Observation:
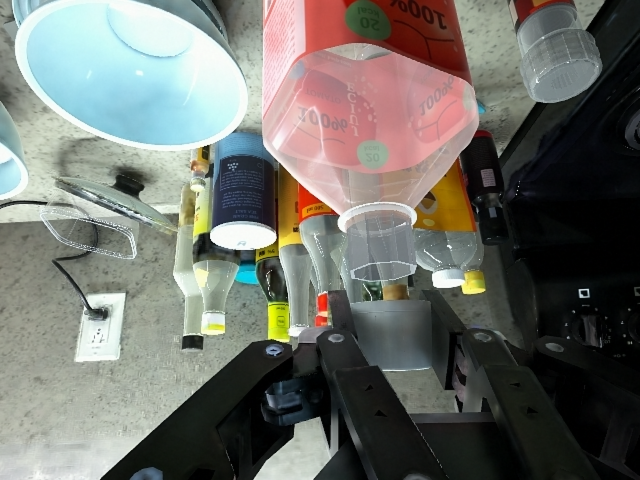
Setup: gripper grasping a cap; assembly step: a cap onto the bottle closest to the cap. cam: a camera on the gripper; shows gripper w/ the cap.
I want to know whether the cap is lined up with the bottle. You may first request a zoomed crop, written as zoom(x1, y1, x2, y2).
zoom(300, 220, 500, 420)
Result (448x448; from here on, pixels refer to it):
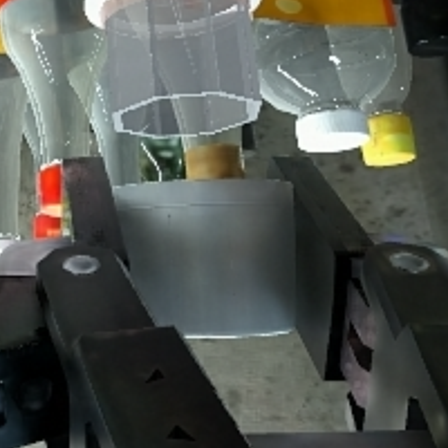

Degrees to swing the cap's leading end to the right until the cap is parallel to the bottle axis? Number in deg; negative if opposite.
-2

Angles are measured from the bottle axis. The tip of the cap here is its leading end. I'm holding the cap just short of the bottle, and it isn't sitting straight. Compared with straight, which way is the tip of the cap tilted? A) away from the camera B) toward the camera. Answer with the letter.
B

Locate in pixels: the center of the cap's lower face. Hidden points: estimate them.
[194, 188]

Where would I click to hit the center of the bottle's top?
[185, 117]

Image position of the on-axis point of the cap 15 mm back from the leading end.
[200, 279]

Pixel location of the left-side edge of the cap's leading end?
[99, 192]

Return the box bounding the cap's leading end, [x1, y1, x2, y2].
[99, 177, 292, 197]

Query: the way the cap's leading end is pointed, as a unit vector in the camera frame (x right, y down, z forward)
[-0.03, -0.97, 0.25]

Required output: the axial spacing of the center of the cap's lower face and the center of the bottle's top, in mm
12.8

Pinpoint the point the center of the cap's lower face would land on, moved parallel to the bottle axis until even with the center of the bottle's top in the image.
[186, 116]
